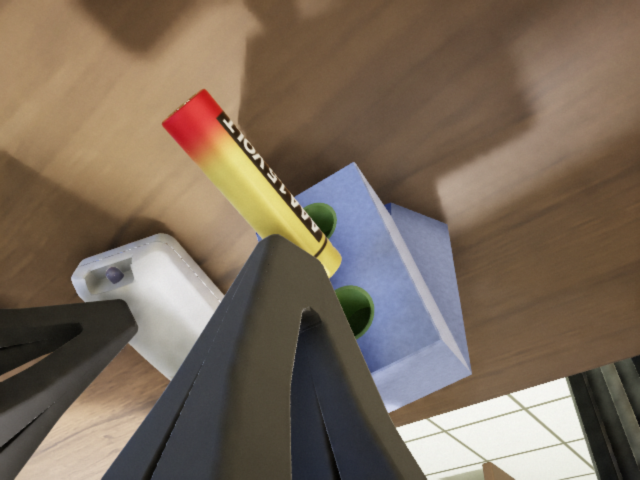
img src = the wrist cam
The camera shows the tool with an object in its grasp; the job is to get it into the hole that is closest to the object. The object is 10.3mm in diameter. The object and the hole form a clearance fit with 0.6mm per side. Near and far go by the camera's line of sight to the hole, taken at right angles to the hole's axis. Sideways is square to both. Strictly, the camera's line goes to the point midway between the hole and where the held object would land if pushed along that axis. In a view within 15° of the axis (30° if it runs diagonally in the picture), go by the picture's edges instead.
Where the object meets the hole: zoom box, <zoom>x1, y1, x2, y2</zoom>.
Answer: <zoom>170, 120, 420, 370</zoom>
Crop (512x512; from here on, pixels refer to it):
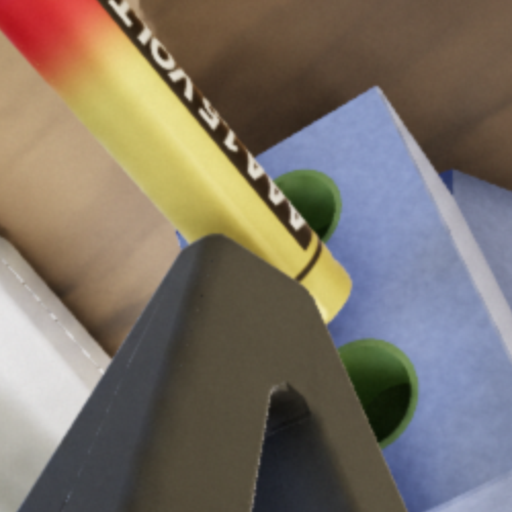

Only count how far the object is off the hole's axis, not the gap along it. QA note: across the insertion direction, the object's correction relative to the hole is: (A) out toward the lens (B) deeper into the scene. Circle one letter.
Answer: A

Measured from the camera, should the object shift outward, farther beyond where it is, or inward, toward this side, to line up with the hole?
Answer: Inward

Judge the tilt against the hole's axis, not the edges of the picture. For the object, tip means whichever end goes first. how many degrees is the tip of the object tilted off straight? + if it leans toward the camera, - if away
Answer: +29°

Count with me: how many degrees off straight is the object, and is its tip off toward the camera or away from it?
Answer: 29 degrees, toward the camera.

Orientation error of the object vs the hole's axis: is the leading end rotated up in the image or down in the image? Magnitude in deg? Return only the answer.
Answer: down, 8°

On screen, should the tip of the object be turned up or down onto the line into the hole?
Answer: up

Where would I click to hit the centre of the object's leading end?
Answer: [317, 314]

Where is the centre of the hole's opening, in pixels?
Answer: [360, 396]

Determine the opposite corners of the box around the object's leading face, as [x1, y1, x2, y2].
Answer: [278, 279, 358, 351]

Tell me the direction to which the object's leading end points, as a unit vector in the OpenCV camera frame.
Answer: [0.59, 0.71, 0.39]

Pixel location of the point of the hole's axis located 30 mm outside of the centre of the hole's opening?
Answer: [221, 283]

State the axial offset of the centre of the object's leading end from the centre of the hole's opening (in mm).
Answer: 8.3 mm

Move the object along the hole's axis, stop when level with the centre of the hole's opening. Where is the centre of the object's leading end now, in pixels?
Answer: [349, 343]

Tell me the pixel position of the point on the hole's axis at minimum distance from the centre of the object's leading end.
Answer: [328, 370]
